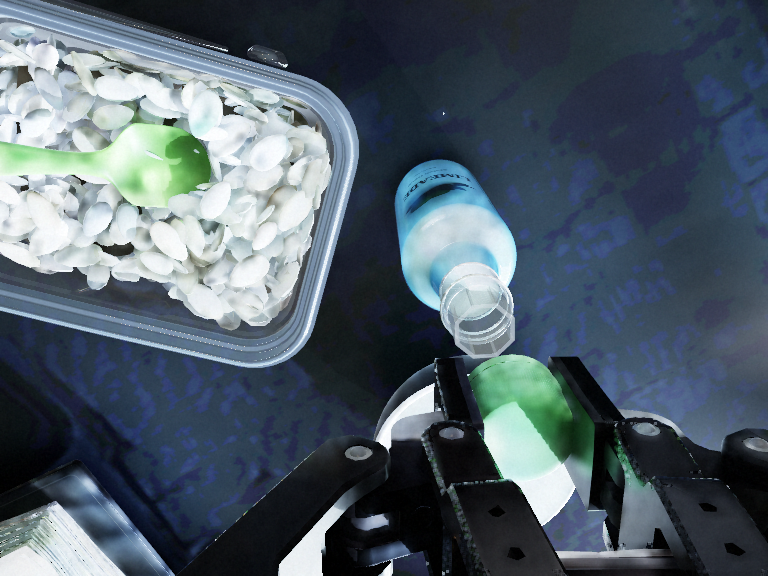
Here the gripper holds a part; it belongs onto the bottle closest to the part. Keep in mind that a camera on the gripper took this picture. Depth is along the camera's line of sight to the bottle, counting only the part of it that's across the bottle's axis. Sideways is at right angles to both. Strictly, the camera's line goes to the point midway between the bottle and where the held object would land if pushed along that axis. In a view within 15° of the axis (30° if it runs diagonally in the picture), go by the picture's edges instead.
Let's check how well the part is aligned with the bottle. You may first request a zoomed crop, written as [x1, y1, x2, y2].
[360, 260, 600, 500]
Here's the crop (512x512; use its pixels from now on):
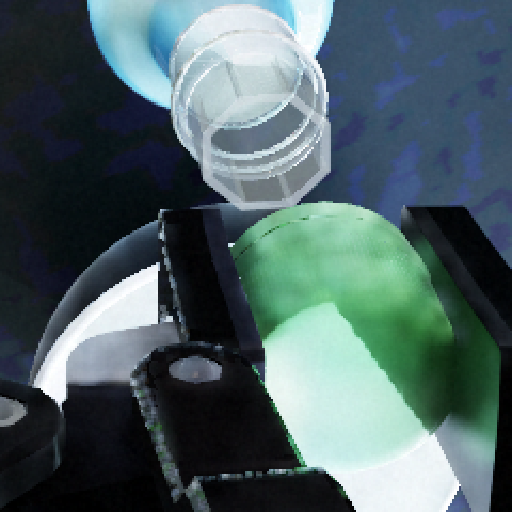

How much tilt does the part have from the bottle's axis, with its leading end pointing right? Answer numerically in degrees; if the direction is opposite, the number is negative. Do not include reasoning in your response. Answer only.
1

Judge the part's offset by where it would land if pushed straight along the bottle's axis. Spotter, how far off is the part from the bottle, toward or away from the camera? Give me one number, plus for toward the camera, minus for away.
+3.6 mm

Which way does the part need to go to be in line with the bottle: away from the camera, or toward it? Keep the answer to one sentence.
It needs to go away from the camera.

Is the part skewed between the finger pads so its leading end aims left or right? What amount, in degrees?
0 degrees
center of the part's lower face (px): (316, 291)
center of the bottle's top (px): (266, 152)
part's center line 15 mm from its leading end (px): (342, 366)

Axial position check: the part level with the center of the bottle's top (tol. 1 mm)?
no
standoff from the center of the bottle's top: 44.1 mm
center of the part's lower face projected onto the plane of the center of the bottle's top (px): (259, 132)
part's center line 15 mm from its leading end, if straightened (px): (343, 364)
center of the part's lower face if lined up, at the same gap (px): (325, 314)
